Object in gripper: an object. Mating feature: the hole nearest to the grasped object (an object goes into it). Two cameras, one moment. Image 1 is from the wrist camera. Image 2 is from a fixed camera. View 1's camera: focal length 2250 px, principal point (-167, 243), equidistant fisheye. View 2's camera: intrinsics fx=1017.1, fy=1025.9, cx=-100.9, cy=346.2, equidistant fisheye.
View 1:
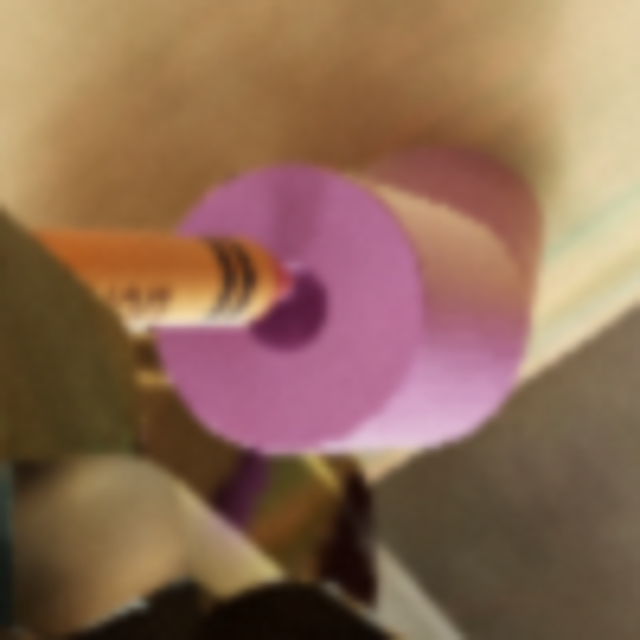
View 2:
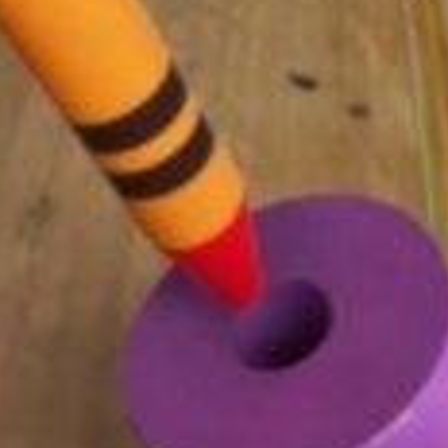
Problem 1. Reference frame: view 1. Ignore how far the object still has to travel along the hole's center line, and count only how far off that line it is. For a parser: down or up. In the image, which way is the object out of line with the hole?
up
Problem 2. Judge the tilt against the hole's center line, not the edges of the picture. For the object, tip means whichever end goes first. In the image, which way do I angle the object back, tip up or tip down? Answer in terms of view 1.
Tip down
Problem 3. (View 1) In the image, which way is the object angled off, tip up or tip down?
Tip up
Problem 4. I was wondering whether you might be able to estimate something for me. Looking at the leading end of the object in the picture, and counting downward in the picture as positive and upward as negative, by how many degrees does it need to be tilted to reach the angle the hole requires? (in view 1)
+3°
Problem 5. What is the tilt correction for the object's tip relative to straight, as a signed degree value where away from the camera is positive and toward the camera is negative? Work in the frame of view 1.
+2°
